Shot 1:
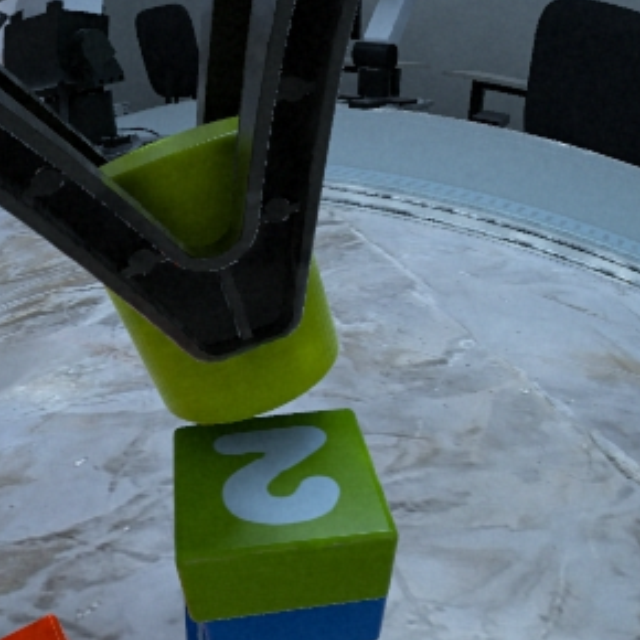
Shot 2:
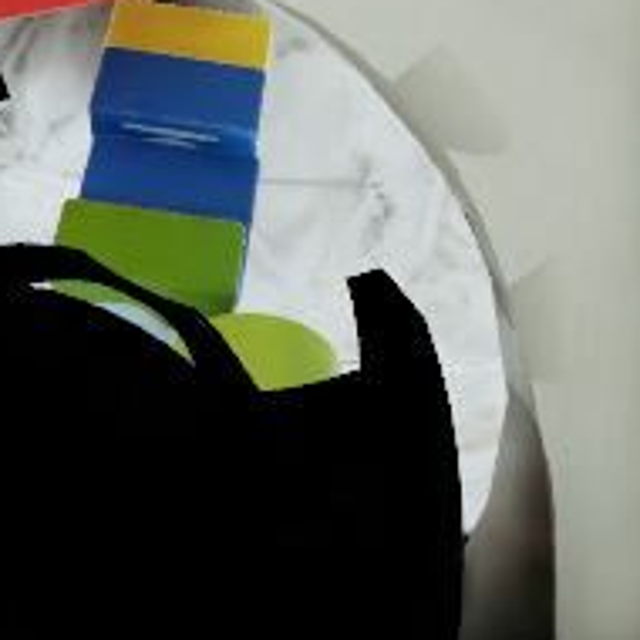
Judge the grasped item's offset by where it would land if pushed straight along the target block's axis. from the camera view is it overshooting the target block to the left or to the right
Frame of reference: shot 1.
to the left

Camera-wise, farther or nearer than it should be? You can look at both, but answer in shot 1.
Farther

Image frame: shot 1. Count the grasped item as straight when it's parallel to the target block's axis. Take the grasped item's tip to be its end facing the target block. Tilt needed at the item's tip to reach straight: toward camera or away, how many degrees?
Away, 2.4°

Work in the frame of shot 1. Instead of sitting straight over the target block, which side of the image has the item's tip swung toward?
Right
